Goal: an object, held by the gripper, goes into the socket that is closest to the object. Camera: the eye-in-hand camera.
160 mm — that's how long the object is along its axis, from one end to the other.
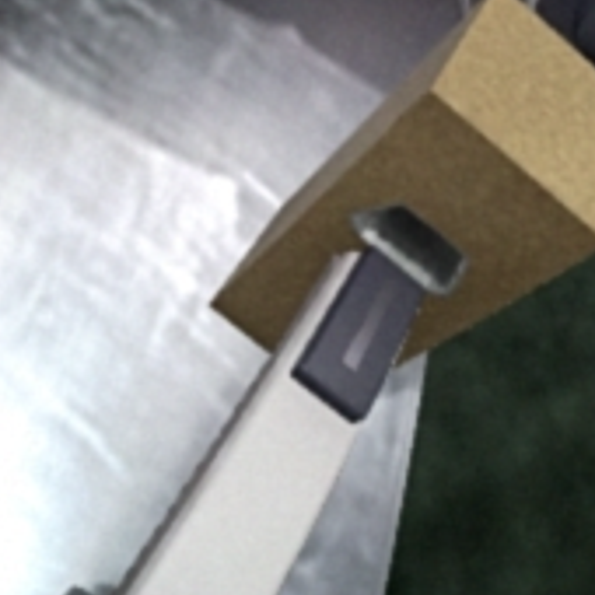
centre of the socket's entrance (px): (412,246)
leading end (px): (384,276)
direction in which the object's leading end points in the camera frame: [0.37, -0.46, 0.80]
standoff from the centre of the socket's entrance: 4 mm
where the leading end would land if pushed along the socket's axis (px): (393,259)
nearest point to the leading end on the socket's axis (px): (403,264)
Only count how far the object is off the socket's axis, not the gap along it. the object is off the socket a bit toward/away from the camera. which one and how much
away, 5 mm
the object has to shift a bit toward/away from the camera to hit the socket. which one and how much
toward, 5 mm
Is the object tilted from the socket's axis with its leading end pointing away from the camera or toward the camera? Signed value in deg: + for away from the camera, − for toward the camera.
+7
